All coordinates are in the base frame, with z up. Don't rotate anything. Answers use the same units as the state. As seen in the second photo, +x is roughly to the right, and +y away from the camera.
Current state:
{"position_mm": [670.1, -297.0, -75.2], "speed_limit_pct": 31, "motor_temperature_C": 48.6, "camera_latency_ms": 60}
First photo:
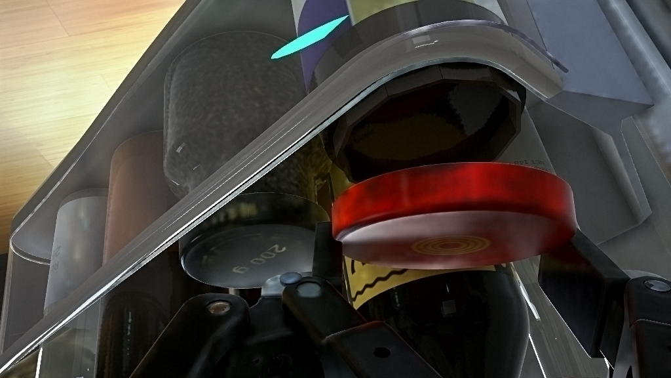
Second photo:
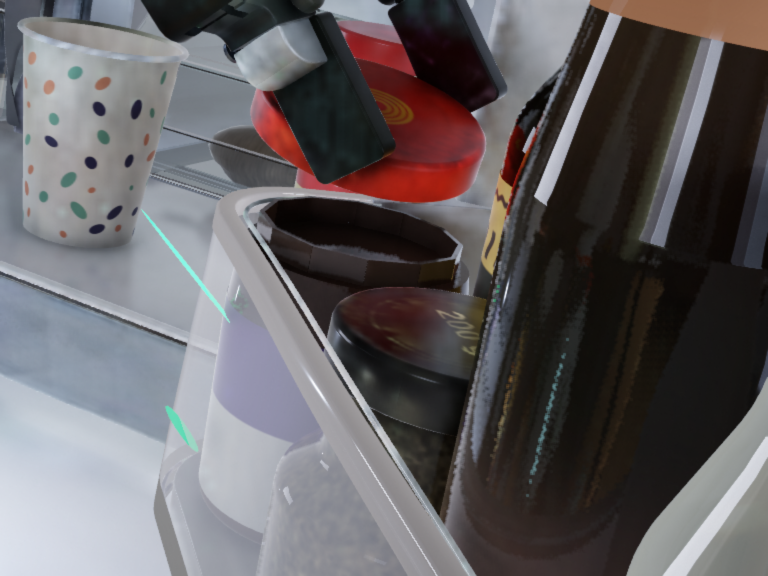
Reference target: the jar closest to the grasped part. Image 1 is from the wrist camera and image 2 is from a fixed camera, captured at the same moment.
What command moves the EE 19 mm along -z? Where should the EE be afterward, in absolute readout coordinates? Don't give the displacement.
[670.1, -297.0, -94.2]

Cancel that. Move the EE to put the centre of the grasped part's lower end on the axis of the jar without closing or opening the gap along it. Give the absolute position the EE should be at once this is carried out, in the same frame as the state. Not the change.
[674.6, -297.3, -75.2]

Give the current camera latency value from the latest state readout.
60 ms
